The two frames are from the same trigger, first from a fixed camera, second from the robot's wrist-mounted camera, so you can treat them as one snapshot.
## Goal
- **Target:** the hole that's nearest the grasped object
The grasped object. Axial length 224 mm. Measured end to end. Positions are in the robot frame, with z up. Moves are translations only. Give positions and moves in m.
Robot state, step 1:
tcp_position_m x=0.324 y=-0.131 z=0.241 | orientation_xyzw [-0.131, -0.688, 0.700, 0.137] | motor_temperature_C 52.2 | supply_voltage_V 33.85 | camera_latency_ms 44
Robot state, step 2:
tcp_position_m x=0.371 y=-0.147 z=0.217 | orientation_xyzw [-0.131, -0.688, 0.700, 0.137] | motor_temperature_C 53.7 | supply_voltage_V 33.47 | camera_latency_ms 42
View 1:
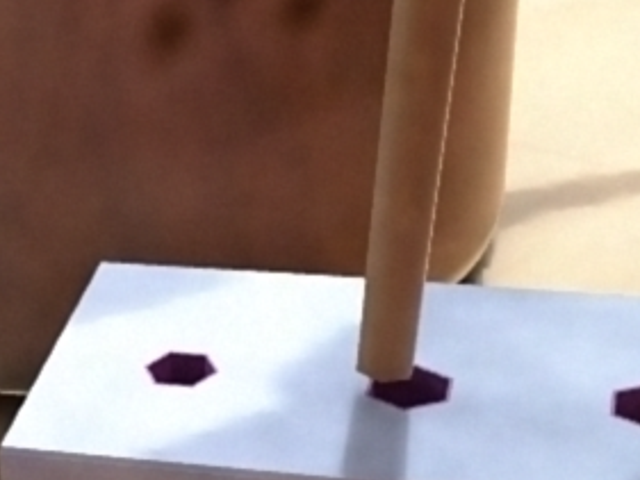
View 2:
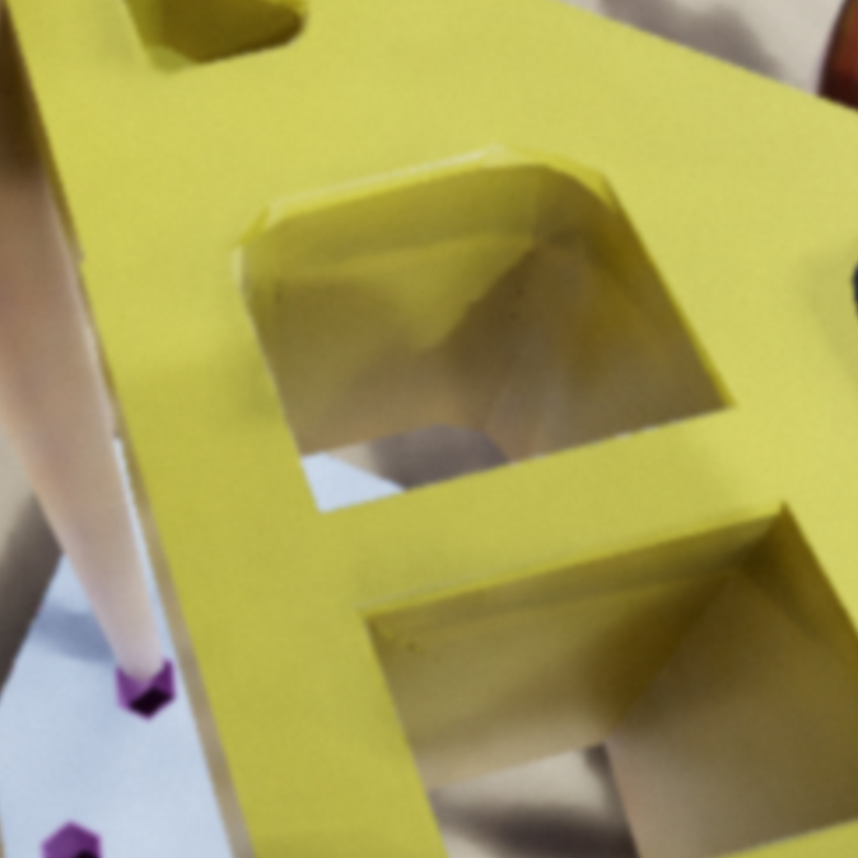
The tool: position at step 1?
x=0.324 y=-0.131 z=0.241

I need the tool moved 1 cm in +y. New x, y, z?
x=0.371 y=-0.137 z=0.217
